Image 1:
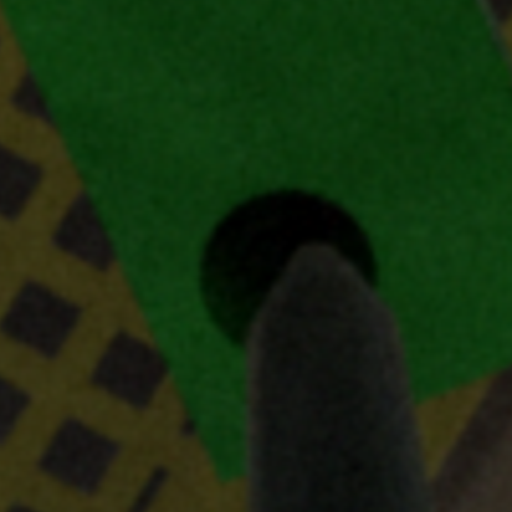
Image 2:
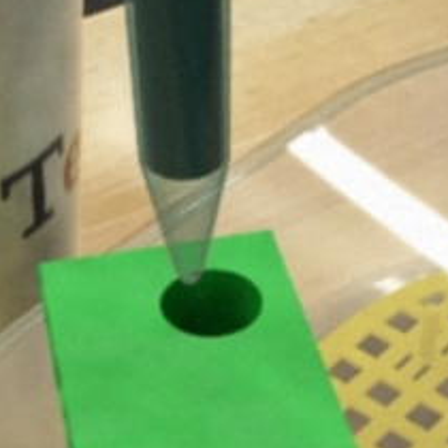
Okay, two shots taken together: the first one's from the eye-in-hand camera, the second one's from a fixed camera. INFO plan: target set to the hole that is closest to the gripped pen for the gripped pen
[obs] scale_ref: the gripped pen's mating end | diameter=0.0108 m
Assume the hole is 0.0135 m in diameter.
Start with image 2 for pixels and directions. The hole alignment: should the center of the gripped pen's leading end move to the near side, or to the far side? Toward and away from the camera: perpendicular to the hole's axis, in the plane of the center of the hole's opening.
far side
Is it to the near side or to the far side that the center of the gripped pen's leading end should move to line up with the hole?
far side
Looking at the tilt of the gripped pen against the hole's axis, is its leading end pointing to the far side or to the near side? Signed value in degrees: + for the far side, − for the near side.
0
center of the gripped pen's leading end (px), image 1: [316, 260]
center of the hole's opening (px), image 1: [288, 275]
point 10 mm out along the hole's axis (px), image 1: [291, 321]
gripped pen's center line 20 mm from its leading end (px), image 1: [325, 360]
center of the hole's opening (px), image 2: [211, 302]
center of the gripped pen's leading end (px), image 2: [189, 279]
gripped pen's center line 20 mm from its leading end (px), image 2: [184, 142]
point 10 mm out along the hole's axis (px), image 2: [209, 241]
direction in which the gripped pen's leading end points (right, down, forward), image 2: [0.00, 0.67, 0.74]
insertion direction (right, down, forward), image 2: [0.01, 0.66, 0.75]
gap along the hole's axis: 6.5 mm
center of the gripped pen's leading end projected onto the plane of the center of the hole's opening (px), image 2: [191, 317]
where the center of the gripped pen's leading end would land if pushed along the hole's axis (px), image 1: [313, 232]
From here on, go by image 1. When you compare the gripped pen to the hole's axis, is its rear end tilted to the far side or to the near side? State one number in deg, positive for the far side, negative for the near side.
0
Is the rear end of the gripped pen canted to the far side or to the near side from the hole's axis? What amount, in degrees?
0°
